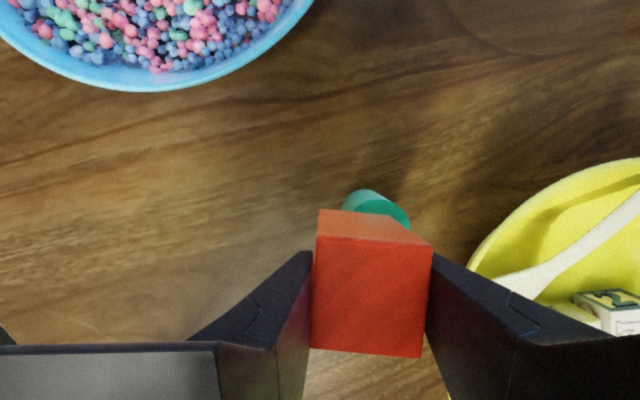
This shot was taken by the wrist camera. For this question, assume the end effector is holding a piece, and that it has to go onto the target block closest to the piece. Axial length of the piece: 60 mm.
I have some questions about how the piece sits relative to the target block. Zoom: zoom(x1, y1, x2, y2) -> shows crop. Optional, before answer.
zoom(200, 120, 430, 350)
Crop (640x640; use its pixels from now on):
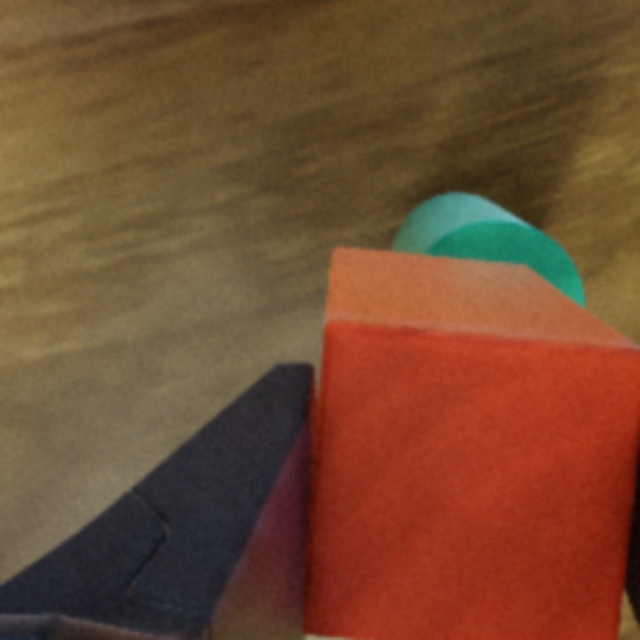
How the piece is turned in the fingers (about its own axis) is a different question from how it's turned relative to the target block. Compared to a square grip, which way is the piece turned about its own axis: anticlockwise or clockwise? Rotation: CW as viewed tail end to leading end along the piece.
Clockwise
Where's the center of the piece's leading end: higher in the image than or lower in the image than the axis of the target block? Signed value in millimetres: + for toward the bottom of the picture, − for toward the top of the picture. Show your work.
Leading end at (423, 353), target block at (495, 308)
Gap along the axis ≈ 12.8 mm
Pushed straight on, it lands at (416, 336)
Its miss has a component of 28.1 px toward the bottom of the picture
Scale that way ≈ 6.2 px/mm
Offset = 28.1 / 6.2 = 4.5 mm
Answer: 4.5
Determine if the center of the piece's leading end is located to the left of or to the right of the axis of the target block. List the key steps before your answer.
Leading end at (423, 353), target block at (495, 308)
Gap along the axis ≈ 12.8 mm
Pushed straight on, it lands at (416, 336)
Its miss has a component of 78.5 px to the left
Scale that way ≈ 6.28 px/mm
Offset = 78.5 / 6.28 = 12.5 mm
Answer: Left
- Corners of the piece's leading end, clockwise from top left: (332, 246), (530, 261), (512, 459), (317, 444)
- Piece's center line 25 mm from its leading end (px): (438, 395)
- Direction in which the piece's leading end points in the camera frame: [0.01, -0.08, 1.00]
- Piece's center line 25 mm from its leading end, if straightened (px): (439, 396)
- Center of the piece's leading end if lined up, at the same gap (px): (508, 323)
